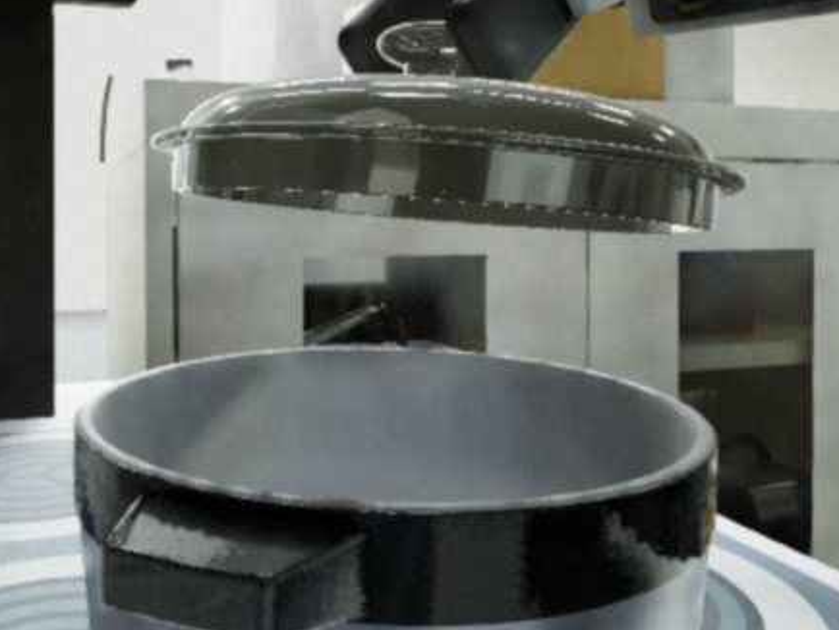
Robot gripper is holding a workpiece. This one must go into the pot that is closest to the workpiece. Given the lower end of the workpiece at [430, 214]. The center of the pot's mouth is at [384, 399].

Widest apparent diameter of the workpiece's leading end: 542 px
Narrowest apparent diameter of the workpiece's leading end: 21 px
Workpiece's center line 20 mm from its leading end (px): [438, 123]
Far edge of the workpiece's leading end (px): [424, 220]
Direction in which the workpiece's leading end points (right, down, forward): [-0.09, 1.00, 0.00]
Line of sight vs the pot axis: 76.5°
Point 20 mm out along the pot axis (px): [385, 303]
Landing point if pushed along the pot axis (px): [428, 386]
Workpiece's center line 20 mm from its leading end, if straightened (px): [431, 122]
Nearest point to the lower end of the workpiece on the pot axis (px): [385, 215]

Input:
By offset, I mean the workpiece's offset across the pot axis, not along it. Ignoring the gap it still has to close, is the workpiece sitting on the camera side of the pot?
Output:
No

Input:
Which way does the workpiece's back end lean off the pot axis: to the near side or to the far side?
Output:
Far side

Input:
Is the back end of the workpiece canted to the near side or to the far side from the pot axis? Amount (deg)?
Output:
3.2° to the far side

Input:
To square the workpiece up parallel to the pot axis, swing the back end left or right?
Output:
Left
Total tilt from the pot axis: 5.5°
